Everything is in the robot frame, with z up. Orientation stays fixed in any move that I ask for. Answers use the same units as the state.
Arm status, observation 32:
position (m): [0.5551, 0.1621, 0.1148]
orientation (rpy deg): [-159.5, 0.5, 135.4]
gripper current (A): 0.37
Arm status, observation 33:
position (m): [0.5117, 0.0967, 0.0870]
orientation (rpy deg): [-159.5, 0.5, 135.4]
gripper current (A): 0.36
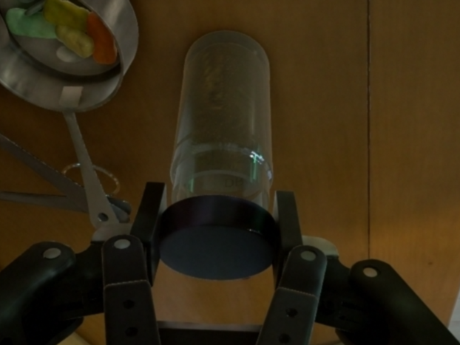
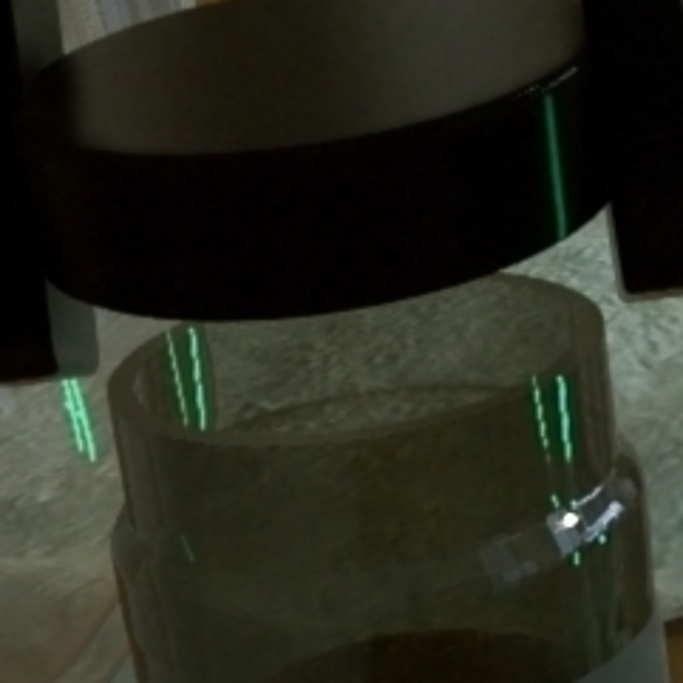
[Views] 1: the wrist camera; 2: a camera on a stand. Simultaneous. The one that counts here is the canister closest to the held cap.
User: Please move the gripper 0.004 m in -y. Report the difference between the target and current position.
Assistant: [0.0000, -0.0040, 0.0000]

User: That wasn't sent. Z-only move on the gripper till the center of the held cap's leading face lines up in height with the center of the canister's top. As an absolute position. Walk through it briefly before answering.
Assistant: Now at [0.5117, 0.0967, 0.0870]
Move by [0.0000, 0.0000, -0.0117]
x: 0.5117 + 0.0000 = 0.5117
y: 0.0967 + 0.0000 = 0.0967
z: 0.0870 - 0.0117 = 0.0753
=> [0.5117, 0.0967, 0.0753]
